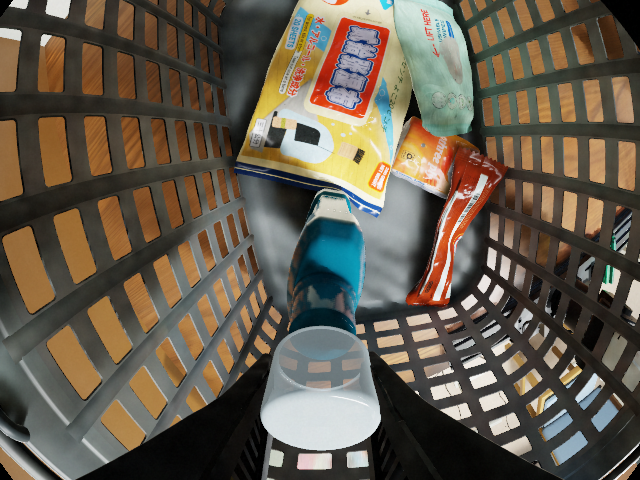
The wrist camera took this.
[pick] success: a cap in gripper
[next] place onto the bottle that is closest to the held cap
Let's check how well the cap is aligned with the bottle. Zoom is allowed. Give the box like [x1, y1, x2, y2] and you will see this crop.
[200, 260, 420, 480]
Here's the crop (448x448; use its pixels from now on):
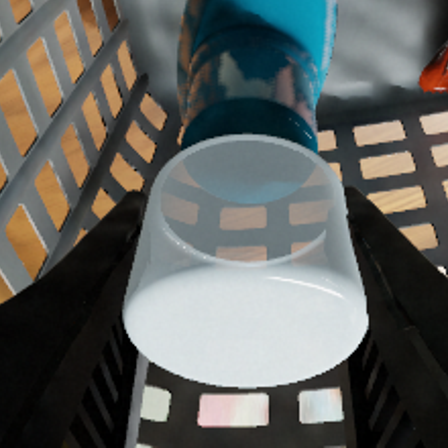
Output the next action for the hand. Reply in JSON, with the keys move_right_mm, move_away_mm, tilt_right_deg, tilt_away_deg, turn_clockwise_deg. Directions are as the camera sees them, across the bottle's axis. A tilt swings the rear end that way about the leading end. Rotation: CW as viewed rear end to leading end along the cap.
{"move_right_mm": -0.1, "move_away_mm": -1.5, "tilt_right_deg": -1, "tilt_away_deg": 0, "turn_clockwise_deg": 0}
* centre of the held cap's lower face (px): [247, 207]
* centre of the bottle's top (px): [249, 158]
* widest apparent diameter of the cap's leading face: 194 px
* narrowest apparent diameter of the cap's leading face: 135 px
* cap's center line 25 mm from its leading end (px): [245, 328]
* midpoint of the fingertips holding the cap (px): [246, 228]
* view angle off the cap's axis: 44.6 degrees
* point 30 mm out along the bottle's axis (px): [243, 285]
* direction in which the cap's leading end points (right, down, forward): [0.02, -0.32, 0.95]
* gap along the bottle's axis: 11.7 mm
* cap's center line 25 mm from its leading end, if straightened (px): [241, 328]
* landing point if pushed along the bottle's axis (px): [249, 164]
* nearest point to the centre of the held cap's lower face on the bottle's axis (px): [247, 201]
